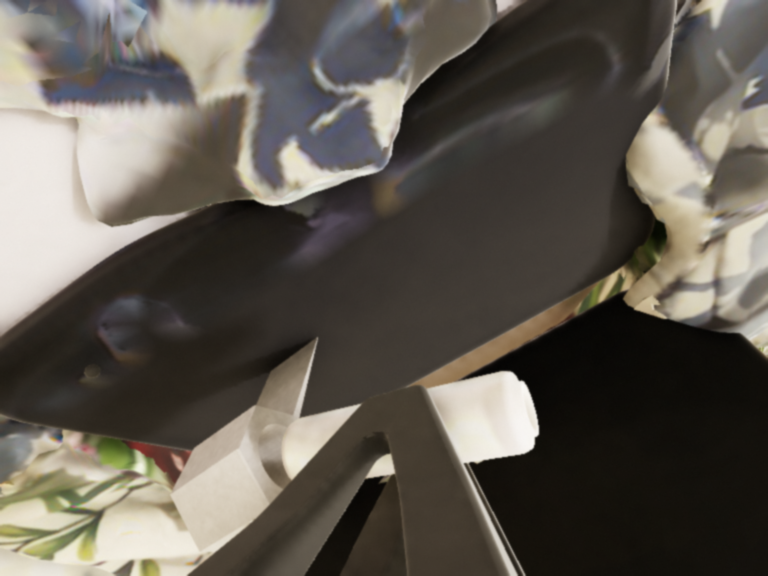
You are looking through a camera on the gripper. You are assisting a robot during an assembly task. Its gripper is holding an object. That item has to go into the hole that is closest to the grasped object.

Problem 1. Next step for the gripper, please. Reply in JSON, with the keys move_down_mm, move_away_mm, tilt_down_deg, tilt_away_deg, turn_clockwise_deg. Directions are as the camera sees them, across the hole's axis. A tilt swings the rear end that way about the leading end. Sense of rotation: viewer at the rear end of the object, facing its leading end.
{"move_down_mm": -0.9, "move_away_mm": 5.3, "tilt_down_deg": -17, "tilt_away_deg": 4, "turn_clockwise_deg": 0}
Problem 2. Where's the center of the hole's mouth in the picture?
(285, 456)
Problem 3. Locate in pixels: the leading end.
(296, 453)
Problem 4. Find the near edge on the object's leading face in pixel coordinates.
(278, 464)
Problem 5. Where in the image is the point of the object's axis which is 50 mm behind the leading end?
(490, 415)
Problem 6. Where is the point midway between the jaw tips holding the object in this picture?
(414, 424)
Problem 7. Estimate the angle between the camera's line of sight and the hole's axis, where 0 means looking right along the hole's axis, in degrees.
53°
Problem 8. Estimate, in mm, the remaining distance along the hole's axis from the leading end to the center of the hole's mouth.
7.4 mm
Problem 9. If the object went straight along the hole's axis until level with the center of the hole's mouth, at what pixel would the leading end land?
(275, 466)
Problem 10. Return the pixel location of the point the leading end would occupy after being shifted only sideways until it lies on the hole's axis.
(305, 443)
